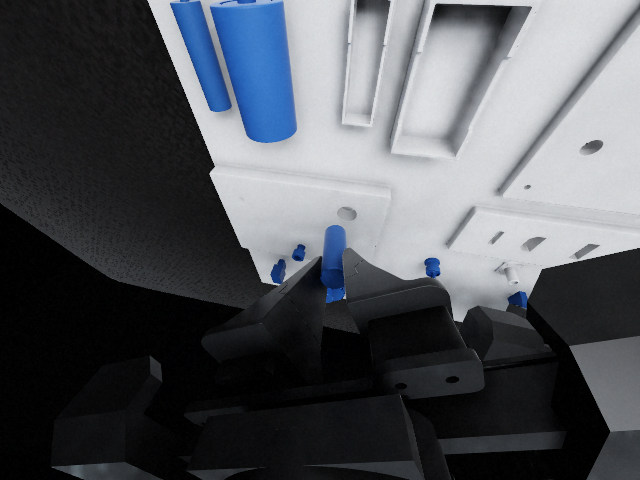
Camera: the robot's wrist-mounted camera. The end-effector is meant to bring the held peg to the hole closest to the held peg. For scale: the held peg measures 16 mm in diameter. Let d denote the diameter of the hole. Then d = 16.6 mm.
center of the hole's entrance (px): [346, 214]
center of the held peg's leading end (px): [335, 234]
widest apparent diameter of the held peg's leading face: 22 px
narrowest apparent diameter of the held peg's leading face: 19 px
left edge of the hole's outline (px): [337, 212]
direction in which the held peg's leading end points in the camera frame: [0.06, -0.53, 0.85]
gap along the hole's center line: 31.2 mm
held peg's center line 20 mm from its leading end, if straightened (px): [330, 255]
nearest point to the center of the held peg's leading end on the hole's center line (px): [341, 242]
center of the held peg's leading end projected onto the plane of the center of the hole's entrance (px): [341, 205]
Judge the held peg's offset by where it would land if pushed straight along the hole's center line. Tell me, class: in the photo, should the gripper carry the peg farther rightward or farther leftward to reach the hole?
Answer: It should carry it farther rightward.
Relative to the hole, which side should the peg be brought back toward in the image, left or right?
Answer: Right
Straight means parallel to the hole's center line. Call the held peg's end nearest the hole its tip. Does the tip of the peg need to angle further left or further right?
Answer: Further right
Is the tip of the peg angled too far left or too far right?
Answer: Too far left
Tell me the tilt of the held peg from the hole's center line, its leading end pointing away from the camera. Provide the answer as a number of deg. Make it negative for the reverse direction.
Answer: 19.9
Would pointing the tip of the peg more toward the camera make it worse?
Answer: No
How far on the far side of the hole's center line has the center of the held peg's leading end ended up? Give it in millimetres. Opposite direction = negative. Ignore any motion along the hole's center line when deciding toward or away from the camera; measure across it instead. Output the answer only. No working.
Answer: -8.6
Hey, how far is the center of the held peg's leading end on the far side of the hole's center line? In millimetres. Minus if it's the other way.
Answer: -8.6
